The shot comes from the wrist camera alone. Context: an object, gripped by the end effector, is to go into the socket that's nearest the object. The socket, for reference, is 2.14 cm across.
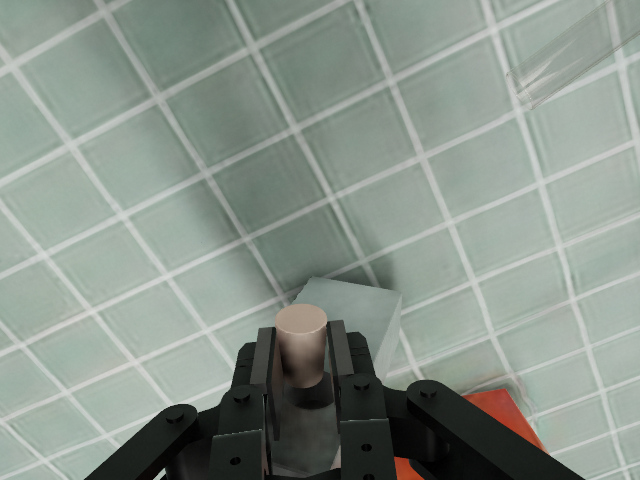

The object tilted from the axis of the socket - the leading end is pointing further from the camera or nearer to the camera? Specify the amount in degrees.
Further, 1.0°
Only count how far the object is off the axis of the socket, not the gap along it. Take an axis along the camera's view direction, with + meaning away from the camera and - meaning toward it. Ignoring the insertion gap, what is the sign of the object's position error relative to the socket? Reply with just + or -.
+
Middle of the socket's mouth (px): (311, 388)
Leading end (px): (303, 374)
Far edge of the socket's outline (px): (311, 369)
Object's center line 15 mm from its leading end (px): (301, 343)
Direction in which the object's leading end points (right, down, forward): [0.01, 0.89, 0.46]
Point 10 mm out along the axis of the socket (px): (311, 367)
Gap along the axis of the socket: 0.9 mm
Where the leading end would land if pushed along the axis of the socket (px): (303, 376)
